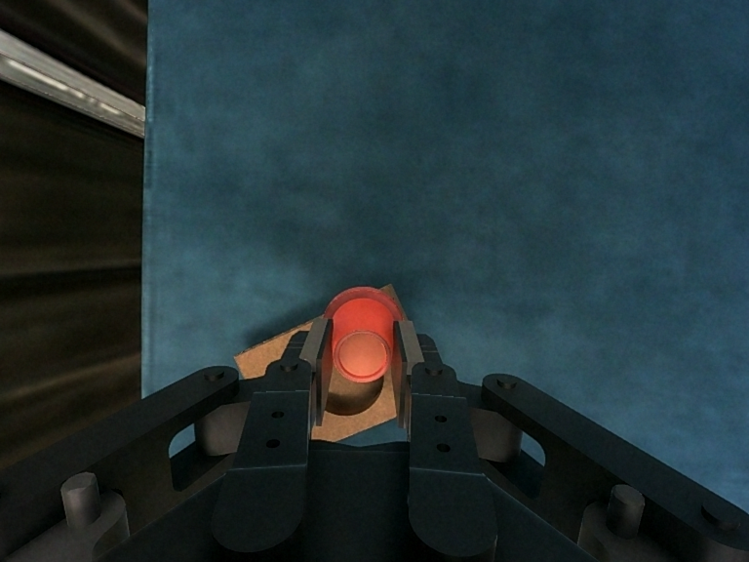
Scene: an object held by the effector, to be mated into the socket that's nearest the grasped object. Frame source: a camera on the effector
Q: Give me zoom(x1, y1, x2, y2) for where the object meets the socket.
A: zoom(230, 200, 510, 480)
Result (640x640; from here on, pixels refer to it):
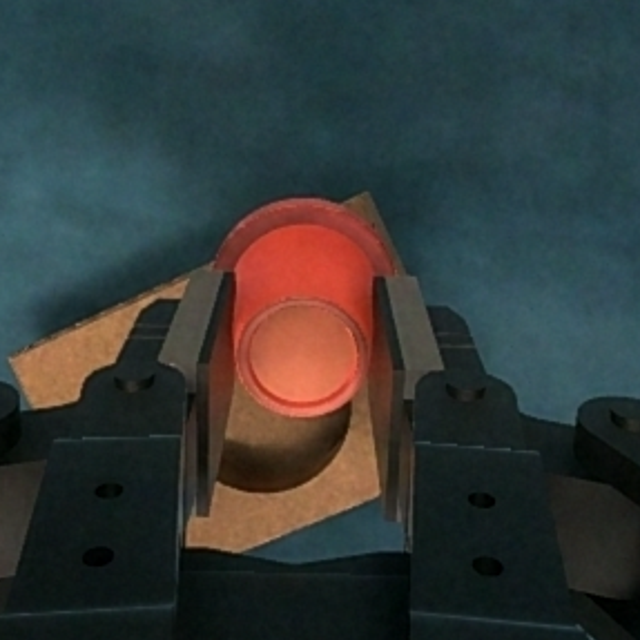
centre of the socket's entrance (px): (258, 402)
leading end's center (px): (304, 285)
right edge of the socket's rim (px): (351, 405)
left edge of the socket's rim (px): (167, 398)
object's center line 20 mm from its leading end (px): (303, 329)
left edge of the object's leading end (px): (212, 288)
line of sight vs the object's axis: 21°
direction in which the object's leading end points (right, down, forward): [-0.02, -0.25, 0.97]
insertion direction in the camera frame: [0.12, -0.07, 0.99]
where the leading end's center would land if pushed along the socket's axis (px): (309, 279)

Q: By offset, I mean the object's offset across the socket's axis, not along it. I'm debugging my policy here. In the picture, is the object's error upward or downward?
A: Upward

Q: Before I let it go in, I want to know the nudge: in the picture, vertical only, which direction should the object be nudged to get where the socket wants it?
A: Down

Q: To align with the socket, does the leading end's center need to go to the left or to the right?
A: left

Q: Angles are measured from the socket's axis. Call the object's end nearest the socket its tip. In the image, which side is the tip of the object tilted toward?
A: Left

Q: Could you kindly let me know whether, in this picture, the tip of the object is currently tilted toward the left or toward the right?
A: The tip is tilted toward the left.

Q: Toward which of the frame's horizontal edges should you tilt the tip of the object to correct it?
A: Toward the bottom edge

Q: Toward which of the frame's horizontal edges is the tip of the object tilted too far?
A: Toward the top edge
